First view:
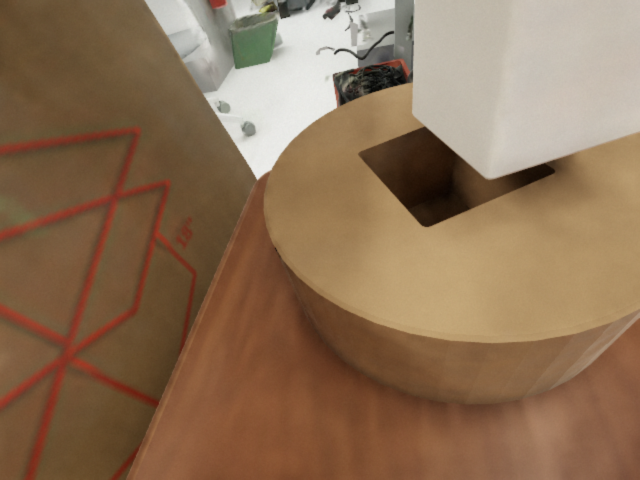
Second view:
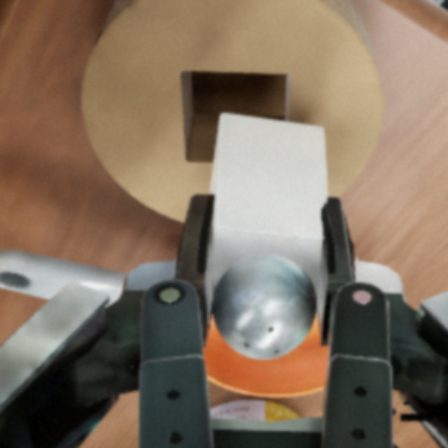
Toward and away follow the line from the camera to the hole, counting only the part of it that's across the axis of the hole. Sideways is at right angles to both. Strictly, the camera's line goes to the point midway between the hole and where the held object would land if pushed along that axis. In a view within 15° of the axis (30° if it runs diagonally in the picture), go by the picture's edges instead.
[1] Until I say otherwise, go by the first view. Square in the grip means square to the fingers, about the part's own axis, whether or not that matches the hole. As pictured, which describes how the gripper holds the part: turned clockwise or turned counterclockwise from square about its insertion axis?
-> It's held turned clockwise from square.
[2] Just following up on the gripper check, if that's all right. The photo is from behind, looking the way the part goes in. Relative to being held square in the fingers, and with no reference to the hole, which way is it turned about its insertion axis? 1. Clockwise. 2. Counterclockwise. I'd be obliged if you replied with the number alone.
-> 1
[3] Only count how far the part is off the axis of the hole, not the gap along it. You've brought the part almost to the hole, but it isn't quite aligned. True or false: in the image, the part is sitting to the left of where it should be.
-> False
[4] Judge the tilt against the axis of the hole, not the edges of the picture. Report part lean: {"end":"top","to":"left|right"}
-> {"end":"top","to":"left"}
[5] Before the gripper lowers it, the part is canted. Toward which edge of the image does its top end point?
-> Left
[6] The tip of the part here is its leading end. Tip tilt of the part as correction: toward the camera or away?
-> As correction, the tip should be tilted 3.1° away from the camera.
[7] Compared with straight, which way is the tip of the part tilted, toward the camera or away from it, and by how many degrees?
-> Toward the camera, 3.1°
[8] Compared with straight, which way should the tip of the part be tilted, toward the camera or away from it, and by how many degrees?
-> Away from the camera, 3.1°
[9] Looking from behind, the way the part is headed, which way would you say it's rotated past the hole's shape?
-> Clockwise.
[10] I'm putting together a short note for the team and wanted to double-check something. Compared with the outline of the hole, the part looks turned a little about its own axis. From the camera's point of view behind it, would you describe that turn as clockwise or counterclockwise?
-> Clockwise
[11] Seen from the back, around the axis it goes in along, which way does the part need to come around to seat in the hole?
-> Counterclockwise
